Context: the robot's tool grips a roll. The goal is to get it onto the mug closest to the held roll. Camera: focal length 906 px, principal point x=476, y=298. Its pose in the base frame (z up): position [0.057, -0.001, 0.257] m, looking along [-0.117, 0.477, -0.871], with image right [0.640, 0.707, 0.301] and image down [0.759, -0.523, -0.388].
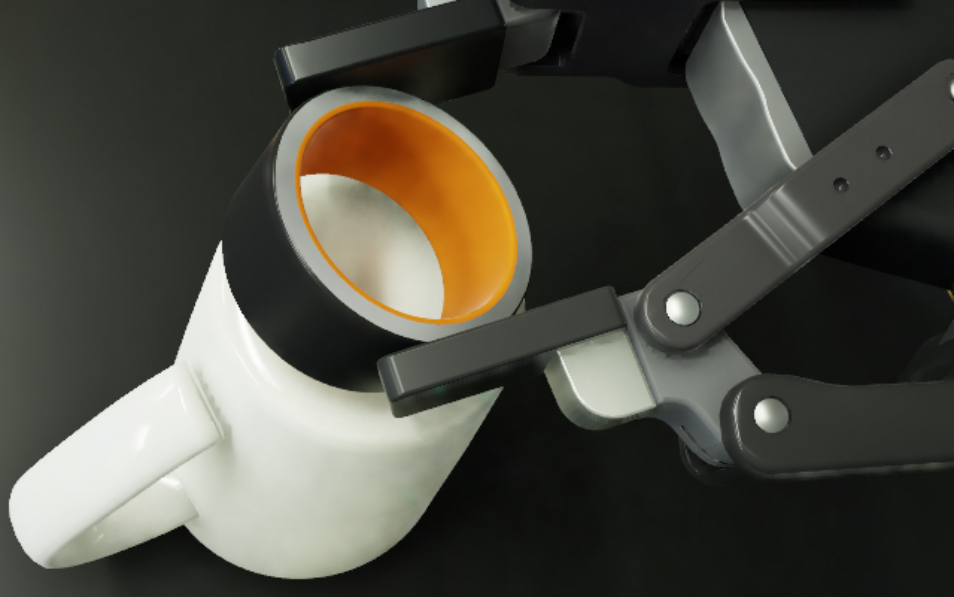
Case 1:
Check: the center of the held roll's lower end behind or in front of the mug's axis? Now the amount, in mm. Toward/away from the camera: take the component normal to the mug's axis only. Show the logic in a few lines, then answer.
Bottom at x=350, y=268, mug at x=379, y=286
Gap along the axis ≈ 9.2 mm
Pushed straight on, it lands at x=341, y=289
Its miss has a component of 18.8 px toward the viewer
Scale that way ≈ 4.85 px/mm
Offset = 18.8 / 4.85 = 3.9 mm
So: in front, 3.9 mm
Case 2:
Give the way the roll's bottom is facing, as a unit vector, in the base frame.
[-0.10, -0.25, -0.96]
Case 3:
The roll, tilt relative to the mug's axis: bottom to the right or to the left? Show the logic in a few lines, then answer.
Bottom at x=350, y=268
20 mm back along its center line: x=404, y=212
If it were straight, that would be at x=373, y=214
The difference has a component of 26.6 px to the right
At about 6.4 px/mm, that's 26.6 / 6.4 = 4.2 mm
Its back end leans asin(4.2 / 20) = 12° that way, so its bottom points to the left
So: left
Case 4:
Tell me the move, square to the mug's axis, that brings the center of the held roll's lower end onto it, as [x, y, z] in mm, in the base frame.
[3.5, 6.3, 0.0]
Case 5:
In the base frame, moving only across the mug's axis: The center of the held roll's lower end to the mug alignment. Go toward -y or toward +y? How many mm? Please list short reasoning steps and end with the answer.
Move to the right ≈ 6.0 mm, along [0.88, 0.47, 0.00]
Move away from the viewer ≈ 3.9 mm, along [-0.47, 0.88, 0.00]
y: 6.0 × 0.47 + 3.9 × 0.88 = 6.3 mm
So: +y, 6.3 mm
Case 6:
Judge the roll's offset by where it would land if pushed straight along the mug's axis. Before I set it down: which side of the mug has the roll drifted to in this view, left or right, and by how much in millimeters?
Left, 6.0 millimeters
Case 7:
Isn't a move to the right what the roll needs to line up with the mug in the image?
Yes
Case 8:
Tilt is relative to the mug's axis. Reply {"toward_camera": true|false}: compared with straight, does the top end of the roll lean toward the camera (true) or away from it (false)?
{"toward_camera": false}
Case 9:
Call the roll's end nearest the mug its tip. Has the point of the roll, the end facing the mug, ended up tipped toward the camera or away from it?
Toward the camera
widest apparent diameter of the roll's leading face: 269 px
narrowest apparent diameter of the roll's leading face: 210 px
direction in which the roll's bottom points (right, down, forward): [-0.53, 0.42, 0.73]
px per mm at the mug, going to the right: 5.4
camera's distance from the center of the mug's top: 17.0 cm
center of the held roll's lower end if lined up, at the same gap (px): x=390, y=265
